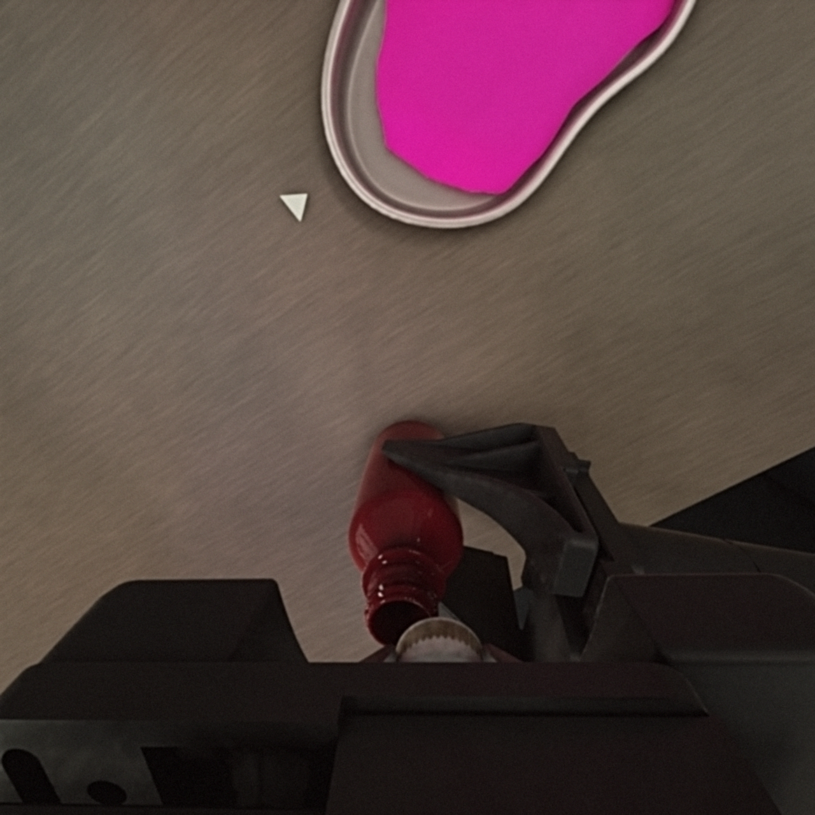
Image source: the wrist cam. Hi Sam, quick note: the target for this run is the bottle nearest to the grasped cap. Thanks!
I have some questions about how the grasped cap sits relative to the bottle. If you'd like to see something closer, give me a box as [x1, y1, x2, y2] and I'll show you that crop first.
[310, 510, 550, 750]
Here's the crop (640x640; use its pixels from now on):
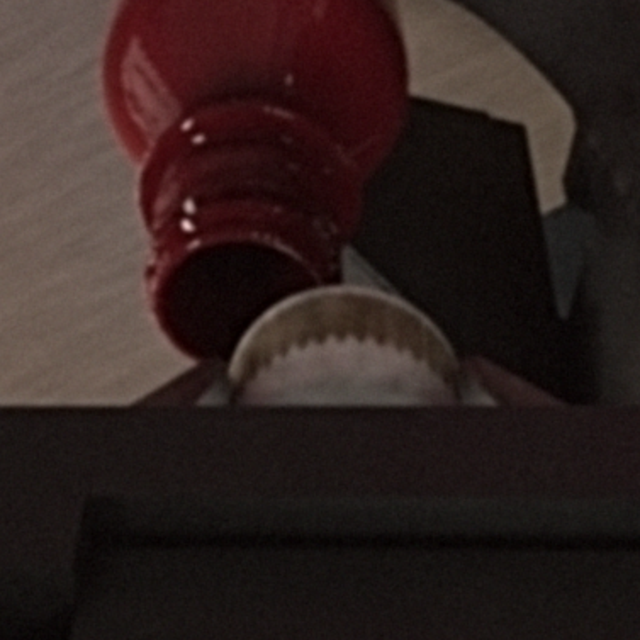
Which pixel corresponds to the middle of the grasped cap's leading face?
(344, 393)
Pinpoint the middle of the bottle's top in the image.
(242, 305)
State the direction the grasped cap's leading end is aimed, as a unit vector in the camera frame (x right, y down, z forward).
[0.03, -0.12, 0.99]
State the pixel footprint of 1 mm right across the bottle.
7.5
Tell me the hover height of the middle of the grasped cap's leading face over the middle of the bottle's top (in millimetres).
6.8
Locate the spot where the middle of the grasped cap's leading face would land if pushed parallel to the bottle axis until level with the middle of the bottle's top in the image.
(342, 349)
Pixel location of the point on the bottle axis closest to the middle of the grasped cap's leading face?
(240, 348)
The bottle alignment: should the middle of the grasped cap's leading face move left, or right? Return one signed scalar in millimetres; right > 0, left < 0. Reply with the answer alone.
-13.4
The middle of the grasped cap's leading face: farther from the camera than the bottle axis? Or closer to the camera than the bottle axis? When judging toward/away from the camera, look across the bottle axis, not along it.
farther
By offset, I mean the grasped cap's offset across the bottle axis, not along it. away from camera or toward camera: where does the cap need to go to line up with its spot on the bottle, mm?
toward camera, 7.2 mm
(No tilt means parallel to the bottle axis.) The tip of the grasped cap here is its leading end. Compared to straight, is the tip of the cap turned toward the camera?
No
